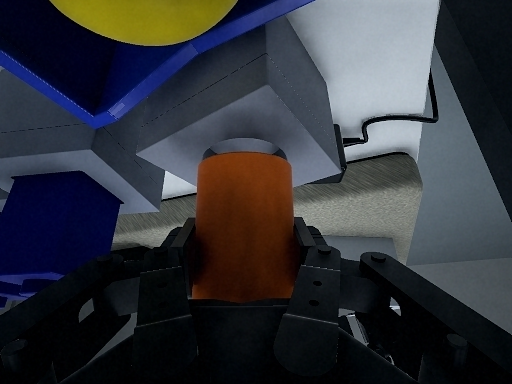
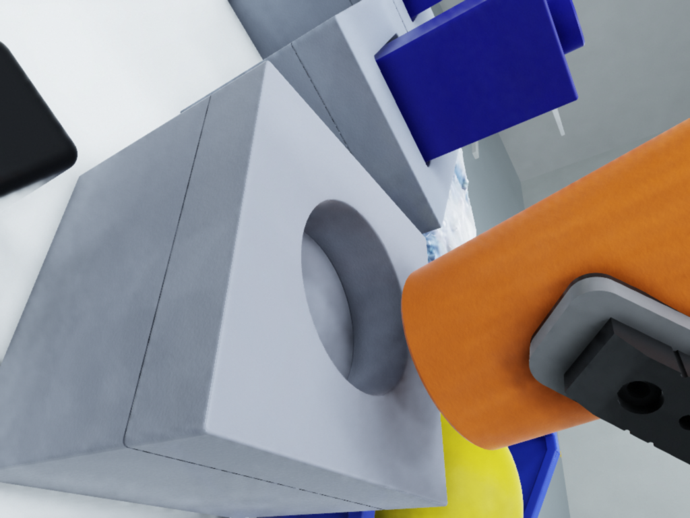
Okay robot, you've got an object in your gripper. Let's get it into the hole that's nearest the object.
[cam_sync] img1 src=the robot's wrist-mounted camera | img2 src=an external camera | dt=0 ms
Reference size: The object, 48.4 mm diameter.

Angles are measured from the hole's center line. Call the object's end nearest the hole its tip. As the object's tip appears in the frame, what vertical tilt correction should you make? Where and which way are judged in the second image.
Tip tilted up
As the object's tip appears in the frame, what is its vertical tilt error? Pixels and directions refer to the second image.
Tip tilted down
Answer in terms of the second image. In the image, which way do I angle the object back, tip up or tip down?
Tip up
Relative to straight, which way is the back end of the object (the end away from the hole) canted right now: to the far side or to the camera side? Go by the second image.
Camera side
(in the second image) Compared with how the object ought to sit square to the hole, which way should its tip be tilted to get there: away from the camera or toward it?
Toward it
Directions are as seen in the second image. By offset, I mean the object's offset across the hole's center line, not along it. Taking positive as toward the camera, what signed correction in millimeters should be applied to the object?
+9.9 mm
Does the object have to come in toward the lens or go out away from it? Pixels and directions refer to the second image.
in
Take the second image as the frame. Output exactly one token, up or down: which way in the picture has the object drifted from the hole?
down
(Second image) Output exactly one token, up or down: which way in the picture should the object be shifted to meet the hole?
up
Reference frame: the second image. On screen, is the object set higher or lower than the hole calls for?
lower
